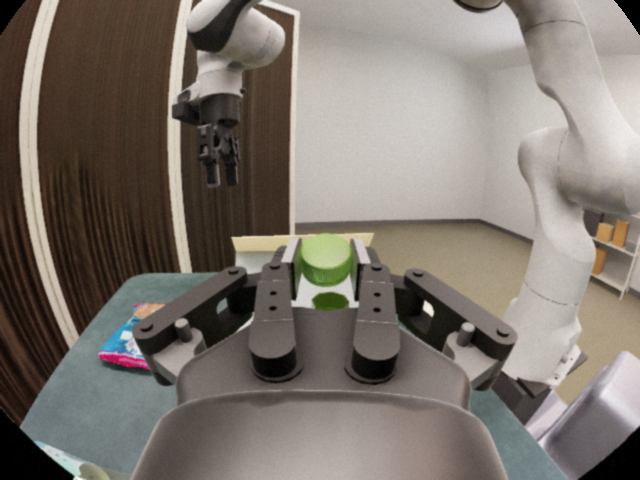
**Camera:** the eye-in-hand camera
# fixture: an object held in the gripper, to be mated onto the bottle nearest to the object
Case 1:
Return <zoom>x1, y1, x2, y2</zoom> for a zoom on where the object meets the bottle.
<zoom>260, 220, 370, 330</zoom>
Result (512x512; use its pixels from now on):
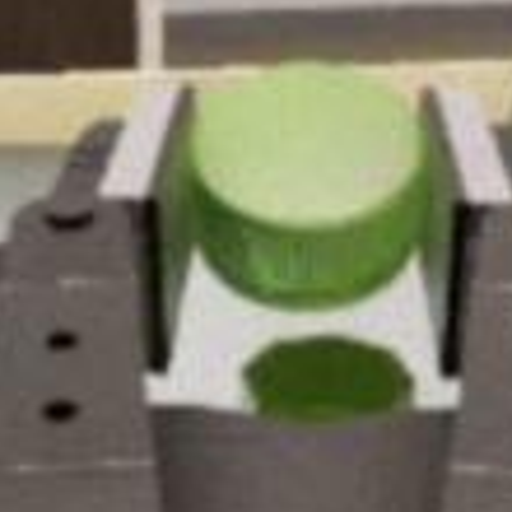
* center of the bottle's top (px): (328, 376)
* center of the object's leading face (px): (306, 221)
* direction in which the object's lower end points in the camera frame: [0.01, 0.73, 0.68]
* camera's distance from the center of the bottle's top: 17.3 cm
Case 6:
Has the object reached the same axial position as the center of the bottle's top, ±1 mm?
no
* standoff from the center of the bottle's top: 24 mm
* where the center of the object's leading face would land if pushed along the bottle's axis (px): (300, 375)
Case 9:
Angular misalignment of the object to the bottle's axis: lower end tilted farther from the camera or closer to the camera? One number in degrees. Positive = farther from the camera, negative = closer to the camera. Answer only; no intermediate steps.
+25
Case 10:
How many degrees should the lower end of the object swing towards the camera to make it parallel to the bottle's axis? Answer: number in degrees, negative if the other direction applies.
+25
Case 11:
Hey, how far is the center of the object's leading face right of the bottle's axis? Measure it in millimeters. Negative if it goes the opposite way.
-4
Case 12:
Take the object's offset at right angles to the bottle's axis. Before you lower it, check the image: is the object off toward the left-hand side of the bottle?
Yes
